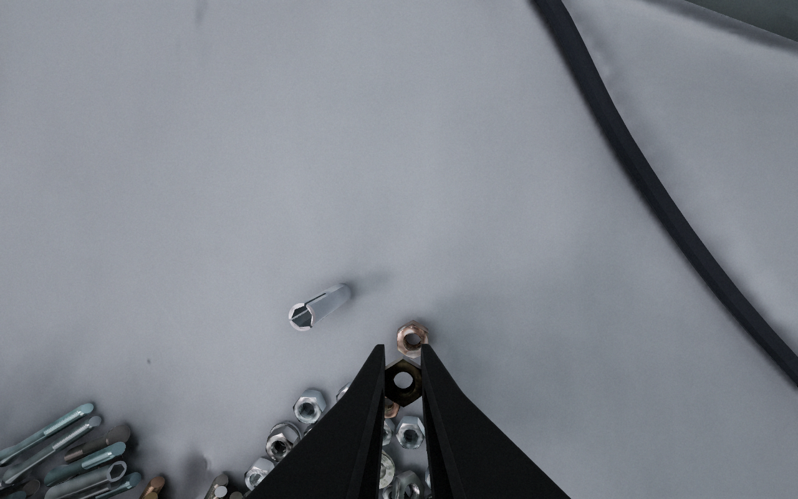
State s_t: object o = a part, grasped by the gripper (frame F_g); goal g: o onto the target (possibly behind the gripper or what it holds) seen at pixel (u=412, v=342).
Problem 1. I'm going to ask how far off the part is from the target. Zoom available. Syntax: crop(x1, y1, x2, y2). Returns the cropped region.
crop(360, 310, 470, 420)
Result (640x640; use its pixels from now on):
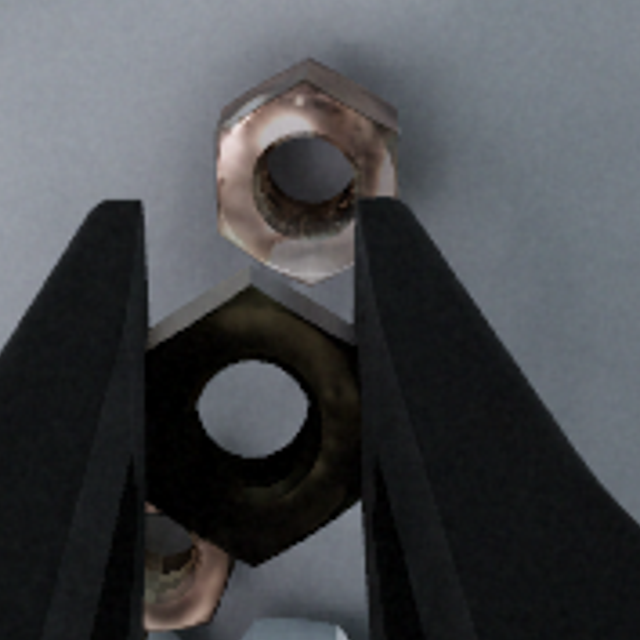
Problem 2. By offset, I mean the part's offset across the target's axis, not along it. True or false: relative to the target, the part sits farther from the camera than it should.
True
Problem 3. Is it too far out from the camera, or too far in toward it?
Too far out from the camera, 4 mm.
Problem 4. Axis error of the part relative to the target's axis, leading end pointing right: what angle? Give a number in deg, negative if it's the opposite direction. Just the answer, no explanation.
-4
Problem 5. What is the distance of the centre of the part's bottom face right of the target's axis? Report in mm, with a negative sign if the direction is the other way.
-2
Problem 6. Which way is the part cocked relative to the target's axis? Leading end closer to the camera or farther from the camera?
Farther
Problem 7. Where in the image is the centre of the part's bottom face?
x=252, y=393
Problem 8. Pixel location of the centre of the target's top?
x=307, y=187
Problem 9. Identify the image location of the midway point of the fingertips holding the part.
x=250, y=270
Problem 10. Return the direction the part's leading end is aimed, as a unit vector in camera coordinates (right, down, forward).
[0.01, 0.17, 0.99]
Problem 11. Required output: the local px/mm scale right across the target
11.6
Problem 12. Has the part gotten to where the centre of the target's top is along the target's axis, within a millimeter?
No
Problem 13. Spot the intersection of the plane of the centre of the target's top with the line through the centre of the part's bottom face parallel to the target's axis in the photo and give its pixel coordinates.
x=281, y=228
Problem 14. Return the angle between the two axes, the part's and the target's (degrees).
13°
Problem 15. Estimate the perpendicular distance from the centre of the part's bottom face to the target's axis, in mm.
4 mm
